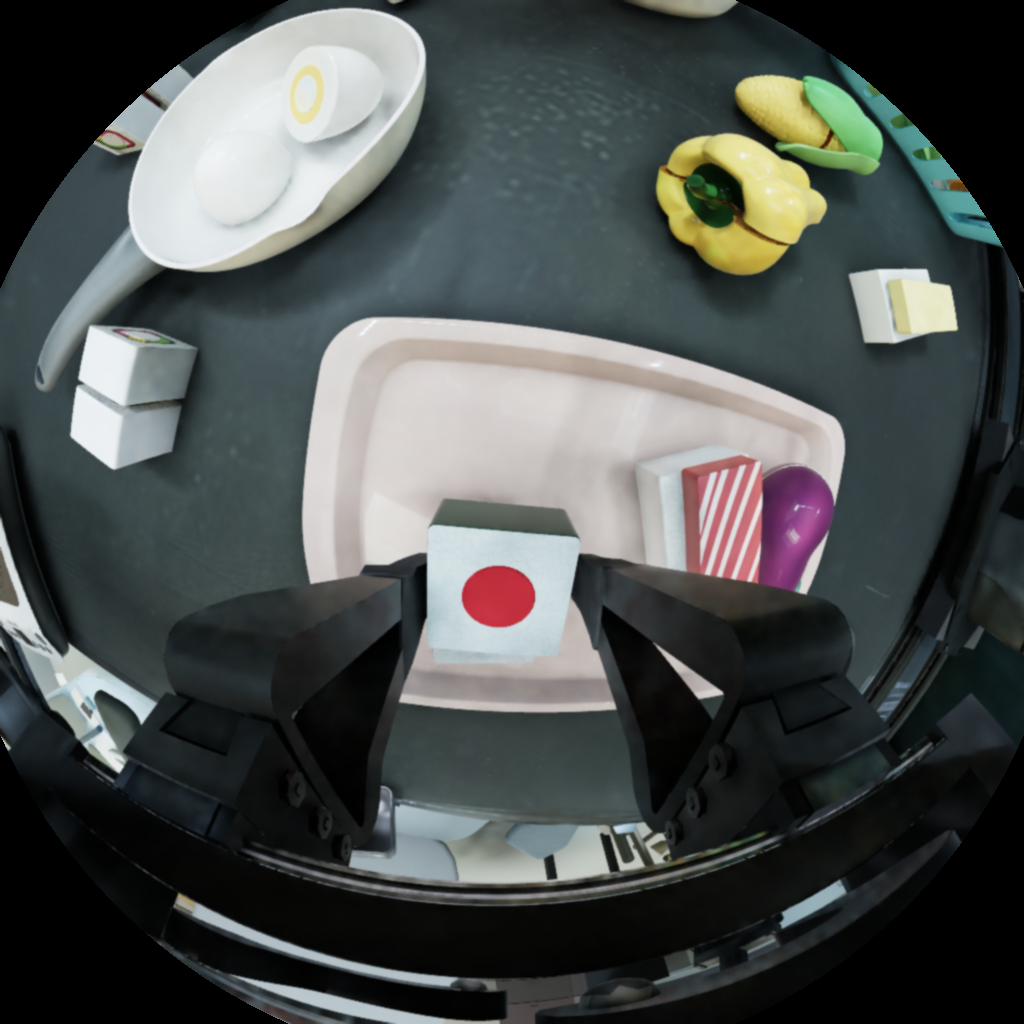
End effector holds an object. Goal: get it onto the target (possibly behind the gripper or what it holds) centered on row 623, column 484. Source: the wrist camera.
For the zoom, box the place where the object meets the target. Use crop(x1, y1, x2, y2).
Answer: crop(290, 340, 690, 740)
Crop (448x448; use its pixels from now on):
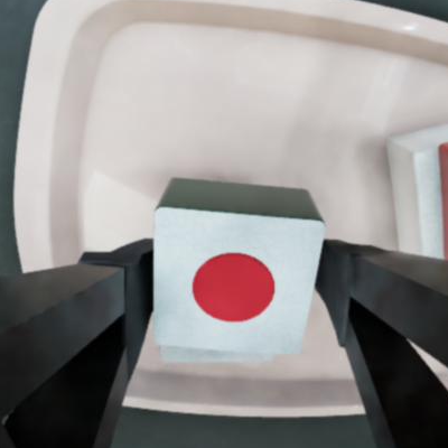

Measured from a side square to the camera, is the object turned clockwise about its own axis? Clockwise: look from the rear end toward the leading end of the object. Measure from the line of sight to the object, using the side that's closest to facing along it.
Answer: Yes

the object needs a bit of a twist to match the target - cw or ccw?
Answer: ccw

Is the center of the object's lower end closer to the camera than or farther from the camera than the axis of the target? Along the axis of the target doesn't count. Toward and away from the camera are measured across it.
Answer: Closer

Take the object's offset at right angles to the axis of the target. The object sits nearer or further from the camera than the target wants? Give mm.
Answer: Nearer, 24.3 mm.

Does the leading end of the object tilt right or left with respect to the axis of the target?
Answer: Right

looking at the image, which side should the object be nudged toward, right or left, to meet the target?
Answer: left

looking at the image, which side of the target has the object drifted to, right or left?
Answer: right

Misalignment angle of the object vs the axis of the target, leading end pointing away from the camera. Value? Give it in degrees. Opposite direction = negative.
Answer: -1

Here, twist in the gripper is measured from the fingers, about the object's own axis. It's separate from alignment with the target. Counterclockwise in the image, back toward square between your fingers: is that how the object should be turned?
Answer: Yes

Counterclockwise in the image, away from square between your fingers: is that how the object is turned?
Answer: No

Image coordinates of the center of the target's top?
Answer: (217, 316)

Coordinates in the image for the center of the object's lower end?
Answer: (233, 247)

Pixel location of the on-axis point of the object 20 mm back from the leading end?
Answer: (233, 286)

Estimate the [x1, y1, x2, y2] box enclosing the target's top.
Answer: [152, 261, 283, 362]

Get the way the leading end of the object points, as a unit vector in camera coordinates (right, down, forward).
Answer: [-0.03, -0.33, 0.94]

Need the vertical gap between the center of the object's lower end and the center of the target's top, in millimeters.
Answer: 2.8 mm

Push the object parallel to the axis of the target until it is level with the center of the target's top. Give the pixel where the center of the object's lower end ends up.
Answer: (233, 242)

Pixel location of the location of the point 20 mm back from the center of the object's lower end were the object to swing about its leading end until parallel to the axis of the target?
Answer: (238, 284)

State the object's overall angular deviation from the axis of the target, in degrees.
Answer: 3°
